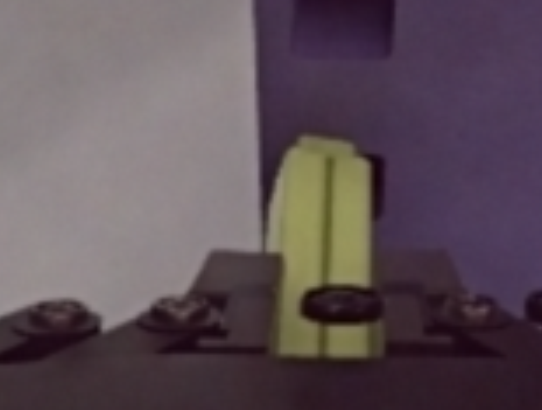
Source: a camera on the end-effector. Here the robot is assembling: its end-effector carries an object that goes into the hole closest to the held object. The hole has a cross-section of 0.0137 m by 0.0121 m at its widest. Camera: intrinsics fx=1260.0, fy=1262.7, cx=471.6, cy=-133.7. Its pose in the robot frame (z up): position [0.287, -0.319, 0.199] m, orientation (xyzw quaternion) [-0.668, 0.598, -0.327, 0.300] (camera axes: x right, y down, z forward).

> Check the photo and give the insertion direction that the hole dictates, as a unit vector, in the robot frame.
[0.99, 0.13, 0.00]
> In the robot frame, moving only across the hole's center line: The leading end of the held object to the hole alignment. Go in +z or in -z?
-z
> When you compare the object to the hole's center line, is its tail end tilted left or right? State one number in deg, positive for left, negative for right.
0
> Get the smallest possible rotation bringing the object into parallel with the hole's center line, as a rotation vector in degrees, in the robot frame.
[0, -3, 0]
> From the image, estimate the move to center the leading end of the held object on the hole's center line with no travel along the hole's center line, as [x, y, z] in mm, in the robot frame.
[0.3, -2.4, -8.7]
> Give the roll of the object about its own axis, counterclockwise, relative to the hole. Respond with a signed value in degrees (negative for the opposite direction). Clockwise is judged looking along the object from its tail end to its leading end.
-13
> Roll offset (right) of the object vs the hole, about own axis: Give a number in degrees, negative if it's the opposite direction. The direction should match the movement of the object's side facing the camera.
13
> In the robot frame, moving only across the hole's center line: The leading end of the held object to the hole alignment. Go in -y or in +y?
-y
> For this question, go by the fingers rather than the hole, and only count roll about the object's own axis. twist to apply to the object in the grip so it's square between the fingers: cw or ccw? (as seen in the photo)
ccw
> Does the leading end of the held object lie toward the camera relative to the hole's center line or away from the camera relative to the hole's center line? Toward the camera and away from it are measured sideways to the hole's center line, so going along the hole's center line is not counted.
Toward
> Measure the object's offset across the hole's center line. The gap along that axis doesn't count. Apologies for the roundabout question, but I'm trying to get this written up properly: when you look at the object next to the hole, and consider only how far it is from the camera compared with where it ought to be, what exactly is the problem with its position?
It's too close to the camera
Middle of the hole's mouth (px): (338, 188)
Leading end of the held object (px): (319, 162)
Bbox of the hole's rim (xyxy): [291, 154, 386, 221]
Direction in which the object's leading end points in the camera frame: [-0.06, -0.57, 0.82]
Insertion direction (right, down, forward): [-0.06, -0.61, 0.79]
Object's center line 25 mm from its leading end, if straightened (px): (311, 344)
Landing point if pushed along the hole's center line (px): (320, 144)
